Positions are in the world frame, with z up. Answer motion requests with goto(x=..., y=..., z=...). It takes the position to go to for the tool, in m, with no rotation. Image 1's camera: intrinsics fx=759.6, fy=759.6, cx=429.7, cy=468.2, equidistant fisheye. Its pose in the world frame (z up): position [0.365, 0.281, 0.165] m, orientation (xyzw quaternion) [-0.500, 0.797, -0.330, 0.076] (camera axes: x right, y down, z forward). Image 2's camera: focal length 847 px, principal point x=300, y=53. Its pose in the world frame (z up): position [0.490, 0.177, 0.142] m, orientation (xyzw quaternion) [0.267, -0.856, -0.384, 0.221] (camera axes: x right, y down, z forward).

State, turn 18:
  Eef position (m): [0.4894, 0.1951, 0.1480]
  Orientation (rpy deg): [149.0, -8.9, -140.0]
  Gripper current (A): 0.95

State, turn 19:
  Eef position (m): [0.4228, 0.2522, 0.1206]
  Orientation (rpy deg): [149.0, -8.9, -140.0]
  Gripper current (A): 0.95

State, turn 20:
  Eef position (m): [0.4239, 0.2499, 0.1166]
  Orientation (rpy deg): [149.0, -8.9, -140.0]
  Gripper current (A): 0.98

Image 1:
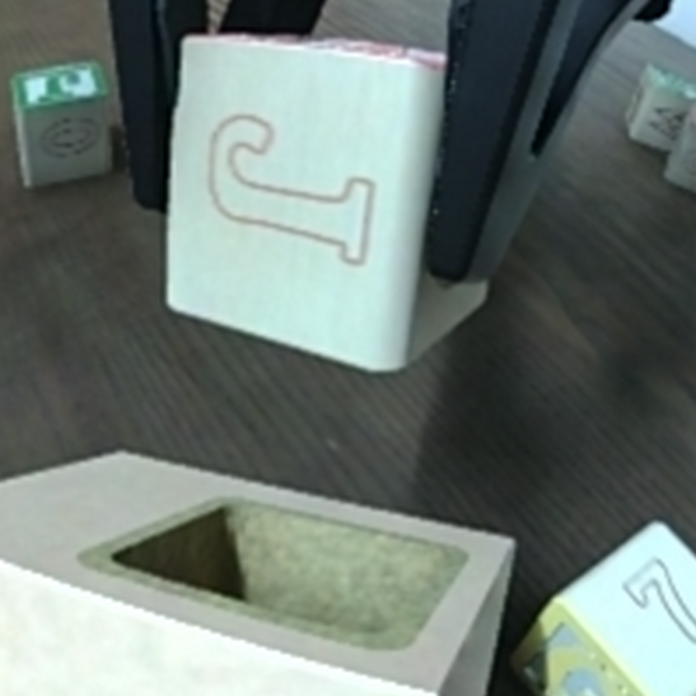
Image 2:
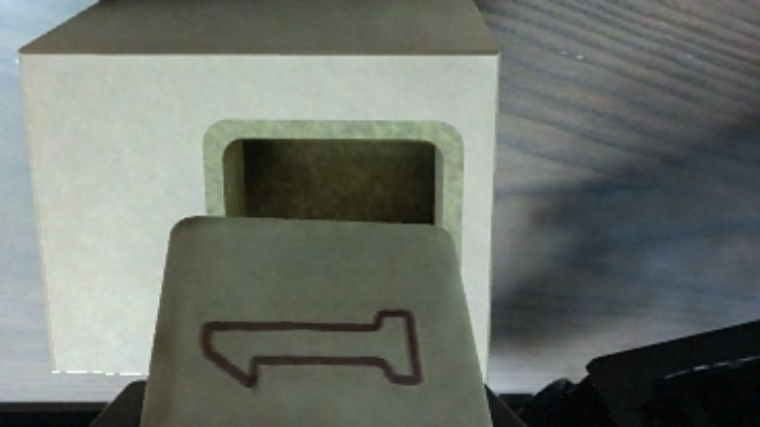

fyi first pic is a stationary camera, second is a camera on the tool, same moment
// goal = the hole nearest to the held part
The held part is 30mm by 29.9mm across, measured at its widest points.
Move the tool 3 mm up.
goto(x=0.4239, y=0.2499, z=0.1196)
